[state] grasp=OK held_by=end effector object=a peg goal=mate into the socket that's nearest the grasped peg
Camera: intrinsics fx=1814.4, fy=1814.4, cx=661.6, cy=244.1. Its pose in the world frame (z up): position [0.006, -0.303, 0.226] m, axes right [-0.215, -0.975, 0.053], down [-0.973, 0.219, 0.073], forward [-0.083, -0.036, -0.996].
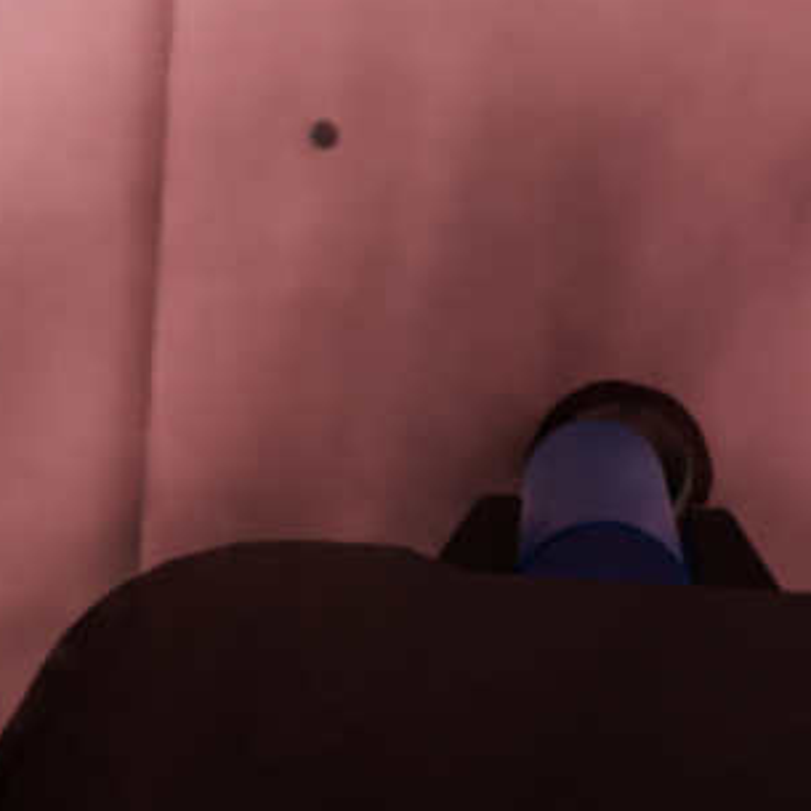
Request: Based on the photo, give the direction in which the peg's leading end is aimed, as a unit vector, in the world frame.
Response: [0.01, -0.01, -1.00]
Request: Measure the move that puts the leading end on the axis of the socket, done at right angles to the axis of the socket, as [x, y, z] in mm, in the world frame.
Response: [-0.7, -3.1, 0.0]
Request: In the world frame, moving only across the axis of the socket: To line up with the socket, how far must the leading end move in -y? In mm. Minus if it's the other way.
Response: 3.1
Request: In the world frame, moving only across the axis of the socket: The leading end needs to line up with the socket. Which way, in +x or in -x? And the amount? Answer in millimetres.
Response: 0.7 mm -x
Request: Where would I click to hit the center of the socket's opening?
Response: [619, 475]
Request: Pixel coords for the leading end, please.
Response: [593, 485]
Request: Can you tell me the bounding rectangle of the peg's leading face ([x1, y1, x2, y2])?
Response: [523, 417, 663, 554]
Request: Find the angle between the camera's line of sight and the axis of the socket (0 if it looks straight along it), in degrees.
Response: 11.5
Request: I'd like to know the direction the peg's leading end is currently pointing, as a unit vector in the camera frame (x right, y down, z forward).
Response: [-0.05, -0.09, 1.00]
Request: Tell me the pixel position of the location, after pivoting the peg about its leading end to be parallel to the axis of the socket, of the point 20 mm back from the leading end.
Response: [596, 525]
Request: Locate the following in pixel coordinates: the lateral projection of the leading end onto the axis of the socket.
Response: [621, 485]
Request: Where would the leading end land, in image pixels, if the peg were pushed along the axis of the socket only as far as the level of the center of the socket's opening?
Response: [593, 475]
